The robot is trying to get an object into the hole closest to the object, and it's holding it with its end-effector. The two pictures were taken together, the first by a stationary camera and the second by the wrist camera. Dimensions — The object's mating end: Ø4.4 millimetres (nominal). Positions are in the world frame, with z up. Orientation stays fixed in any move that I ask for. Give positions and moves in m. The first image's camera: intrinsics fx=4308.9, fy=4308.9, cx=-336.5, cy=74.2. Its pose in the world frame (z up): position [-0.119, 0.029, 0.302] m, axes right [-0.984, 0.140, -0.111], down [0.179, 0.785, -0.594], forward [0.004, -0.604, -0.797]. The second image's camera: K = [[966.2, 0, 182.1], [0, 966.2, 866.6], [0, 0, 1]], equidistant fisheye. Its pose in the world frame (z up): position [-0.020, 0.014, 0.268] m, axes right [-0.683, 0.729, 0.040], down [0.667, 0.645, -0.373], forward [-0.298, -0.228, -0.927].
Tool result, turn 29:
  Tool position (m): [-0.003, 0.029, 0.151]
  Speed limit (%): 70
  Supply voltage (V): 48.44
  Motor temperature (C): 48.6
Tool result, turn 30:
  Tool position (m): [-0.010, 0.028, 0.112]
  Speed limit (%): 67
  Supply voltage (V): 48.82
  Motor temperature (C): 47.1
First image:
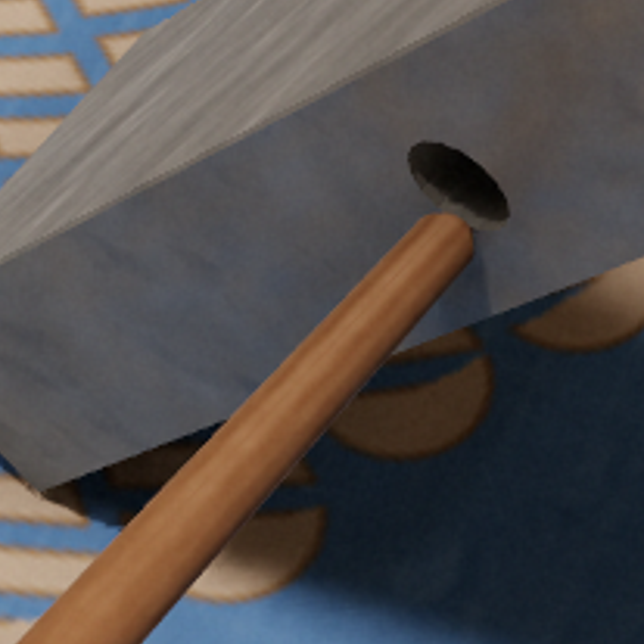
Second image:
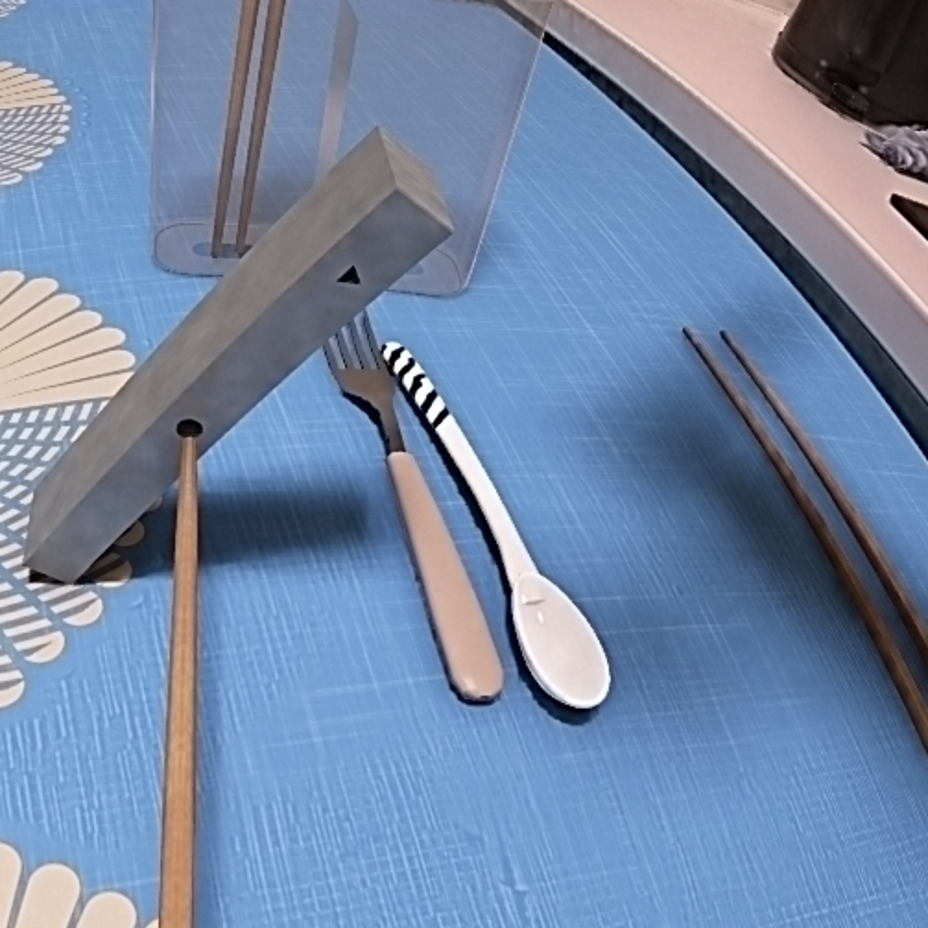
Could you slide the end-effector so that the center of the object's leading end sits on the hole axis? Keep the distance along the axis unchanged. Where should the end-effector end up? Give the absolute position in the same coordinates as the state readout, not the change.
[-0.010, 0.028, 0.116]
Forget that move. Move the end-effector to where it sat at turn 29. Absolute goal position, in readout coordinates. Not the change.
[-0.003, 0.029, 0.151]
